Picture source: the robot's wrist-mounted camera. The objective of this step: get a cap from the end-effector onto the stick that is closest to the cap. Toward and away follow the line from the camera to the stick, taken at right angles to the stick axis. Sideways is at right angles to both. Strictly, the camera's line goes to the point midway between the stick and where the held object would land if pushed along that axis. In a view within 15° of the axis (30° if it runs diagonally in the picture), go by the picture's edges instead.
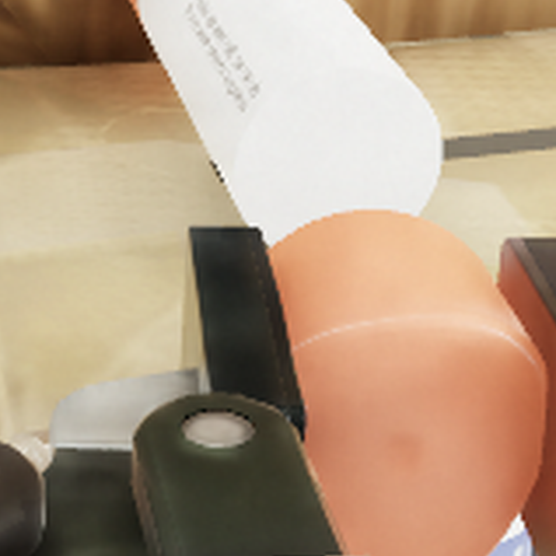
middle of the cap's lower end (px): (366, 341)
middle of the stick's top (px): (338, 166)
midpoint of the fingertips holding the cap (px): (371, 327)
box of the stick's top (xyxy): [232, 66, 442, 261]
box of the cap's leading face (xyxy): [226, 208, 505, 469]
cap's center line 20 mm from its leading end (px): (396, 428)
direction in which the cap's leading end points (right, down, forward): [-0.01, -0.23, 0.97]
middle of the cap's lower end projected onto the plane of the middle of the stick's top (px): (267, 169)

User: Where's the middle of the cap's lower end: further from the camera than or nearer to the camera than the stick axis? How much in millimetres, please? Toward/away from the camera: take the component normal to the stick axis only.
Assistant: nearer, 4.8 mm

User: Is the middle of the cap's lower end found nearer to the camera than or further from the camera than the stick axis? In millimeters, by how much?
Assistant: nearer, 4.8 mm

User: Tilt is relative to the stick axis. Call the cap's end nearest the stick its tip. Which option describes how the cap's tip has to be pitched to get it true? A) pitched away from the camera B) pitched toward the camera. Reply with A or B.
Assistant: B

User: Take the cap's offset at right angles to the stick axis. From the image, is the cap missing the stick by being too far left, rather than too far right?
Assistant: Yes

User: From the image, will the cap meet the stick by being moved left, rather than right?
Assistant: No

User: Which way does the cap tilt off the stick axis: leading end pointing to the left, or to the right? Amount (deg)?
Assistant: right, 4°

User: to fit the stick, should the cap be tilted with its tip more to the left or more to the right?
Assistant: left
